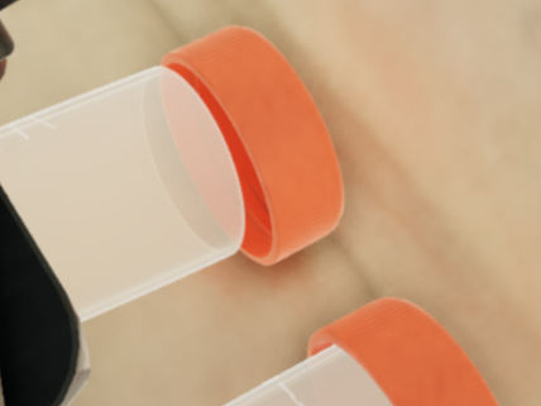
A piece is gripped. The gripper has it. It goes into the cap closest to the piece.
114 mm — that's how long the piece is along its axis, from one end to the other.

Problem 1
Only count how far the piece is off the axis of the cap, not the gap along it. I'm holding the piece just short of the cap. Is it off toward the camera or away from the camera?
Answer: It's off toward the camera.
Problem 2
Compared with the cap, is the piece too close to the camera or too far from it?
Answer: Too close
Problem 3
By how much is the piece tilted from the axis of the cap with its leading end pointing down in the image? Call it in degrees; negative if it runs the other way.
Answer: 3
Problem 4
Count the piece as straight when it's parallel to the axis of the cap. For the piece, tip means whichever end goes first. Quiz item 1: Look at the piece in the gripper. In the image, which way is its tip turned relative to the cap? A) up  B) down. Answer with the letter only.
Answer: B
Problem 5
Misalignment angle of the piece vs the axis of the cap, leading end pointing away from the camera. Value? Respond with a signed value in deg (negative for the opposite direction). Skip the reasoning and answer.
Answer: 7
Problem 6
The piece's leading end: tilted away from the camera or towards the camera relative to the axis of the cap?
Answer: away
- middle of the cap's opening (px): (215, 160)
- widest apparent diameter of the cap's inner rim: 215 px
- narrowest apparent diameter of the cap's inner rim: 61 px
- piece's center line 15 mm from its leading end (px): (100, 199)
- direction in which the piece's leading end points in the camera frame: [0.86, -0.35, 0.37]
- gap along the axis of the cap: 4 mm
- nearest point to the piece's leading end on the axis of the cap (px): (191, 172)
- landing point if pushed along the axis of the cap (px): (214, 150)
